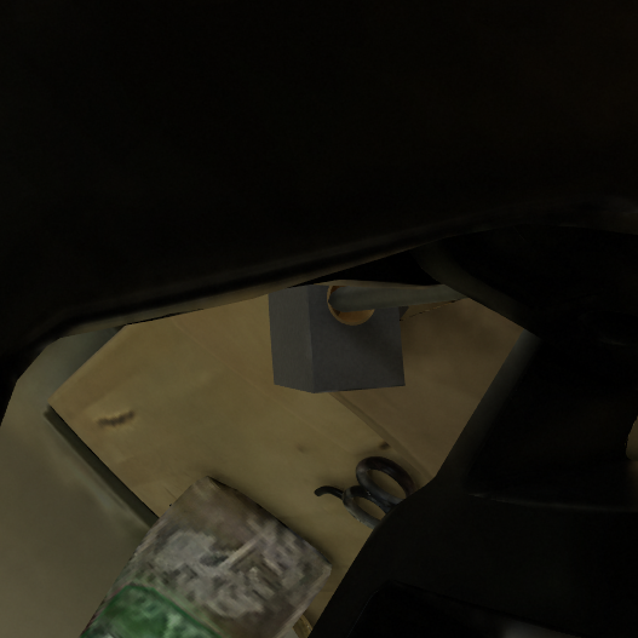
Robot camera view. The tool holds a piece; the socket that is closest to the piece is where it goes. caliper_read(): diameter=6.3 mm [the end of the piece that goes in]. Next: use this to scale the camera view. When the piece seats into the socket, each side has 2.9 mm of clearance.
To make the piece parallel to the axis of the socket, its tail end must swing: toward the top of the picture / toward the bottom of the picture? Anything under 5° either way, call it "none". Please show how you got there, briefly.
Leading end at [330, 301]
50 mm back along its center line: [440, 286]
If it were straight, that would be at [419, 291]
The difference has a component of 3.1 px toward the top of the picture
At about 5.09 px/mm, that's 3.1 / 5.09 = 0.6 mm
Its tail end leans asin(0.6 / 50) = 1° that way, so its leading end points toward the bottom of the picture
Answer: none
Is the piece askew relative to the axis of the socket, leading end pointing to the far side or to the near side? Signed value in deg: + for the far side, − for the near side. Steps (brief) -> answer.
If it were straight, the piece would be seen about 20° from end-on
It's seen about 26° from end-on
Its tail end leans 26 - 20 = 6° to the far side, so its leading end points to the near side
Answer: -6
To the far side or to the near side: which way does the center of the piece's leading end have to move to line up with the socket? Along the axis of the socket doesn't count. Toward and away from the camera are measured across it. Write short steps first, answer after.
Leading end at [330, 301], socket at [351, 298]
Gap along the axis ≈ 1.6 mm
Pushed straight in, it lands at [328, 301]
Its miss has a component of 23.4 px to the near side
Scale that way ≈ 3.63 px/mm
Offset = 23.4 / 3.63 = 6.4 mm
Answer: far side
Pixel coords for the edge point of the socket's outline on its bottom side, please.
[355, 322]
